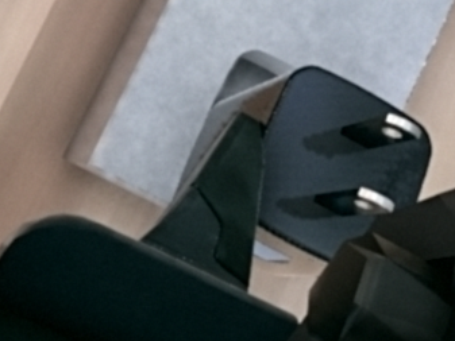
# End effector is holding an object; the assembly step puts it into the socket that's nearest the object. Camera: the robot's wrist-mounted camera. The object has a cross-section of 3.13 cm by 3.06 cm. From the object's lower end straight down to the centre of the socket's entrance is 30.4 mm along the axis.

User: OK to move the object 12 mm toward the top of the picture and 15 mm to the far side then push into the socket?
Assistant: Not yet. Tilt the object's tail end 8.4° toward the bottom of the picture, pivoting on its leading end. Then make that move, and slide it straight in.
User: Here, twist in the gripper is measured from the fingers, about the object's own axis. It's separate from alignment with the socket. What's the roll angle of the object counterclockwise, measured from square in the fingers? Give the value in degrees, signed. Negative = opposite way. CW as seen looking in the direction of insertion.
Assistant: 1.1
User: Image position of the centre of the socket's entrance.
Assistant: (273, 133)
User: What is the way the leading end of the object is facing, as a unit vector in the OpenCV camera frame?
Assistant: [-0.38, 0.08, 0.92]
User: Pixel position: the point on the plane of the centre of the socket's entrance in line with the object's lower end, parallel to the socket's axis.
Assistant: (209, 178)
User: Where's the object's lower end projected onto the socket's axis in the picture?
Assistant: (327, 135)
